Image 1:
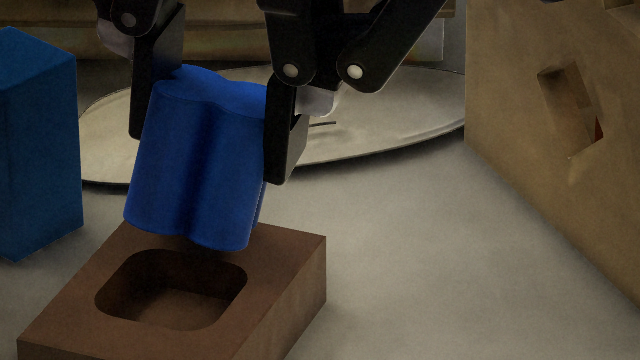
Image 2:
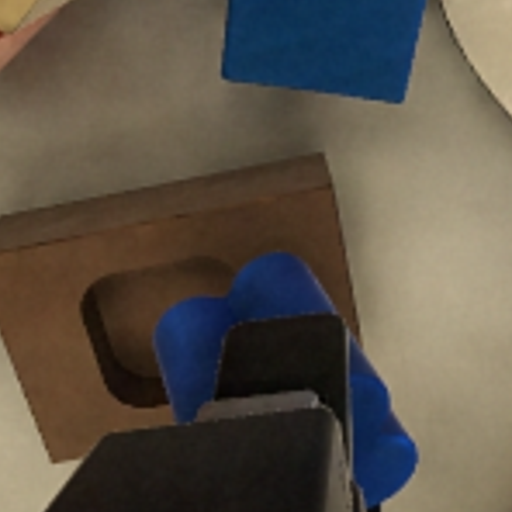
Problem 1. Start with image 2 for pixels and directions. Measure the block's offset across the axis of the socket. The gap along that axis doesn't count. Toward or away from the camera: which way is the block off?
Toward the camera

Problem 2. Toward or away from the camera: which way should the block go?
Away from the camera

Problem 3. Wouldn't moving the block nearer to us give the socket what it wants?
No

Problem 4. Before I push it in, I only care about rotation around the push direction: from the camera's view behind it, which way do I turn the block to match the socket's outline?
Clockwise

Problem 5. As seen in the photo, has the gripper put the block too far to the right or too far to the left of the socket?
It has put it too far to the right.

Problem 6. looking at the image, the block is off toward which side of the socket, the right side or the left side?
the right side

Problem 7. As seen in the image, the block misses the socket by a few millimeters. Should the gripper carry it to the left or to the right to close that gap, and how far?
To the left, 17.3 mm

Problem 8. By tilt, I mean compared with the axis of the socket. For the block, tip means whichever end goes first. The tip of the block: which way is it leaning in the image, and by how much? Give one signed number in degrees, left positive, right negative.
17.1°

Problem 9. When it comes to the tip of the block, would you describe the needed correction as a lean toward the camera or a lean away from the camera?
Away

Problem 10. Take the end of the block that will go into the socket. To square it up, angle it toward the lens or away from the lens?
Away from the lens

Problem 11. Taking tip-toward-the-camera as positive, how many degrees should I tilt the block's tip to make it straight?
-3.5 degrees
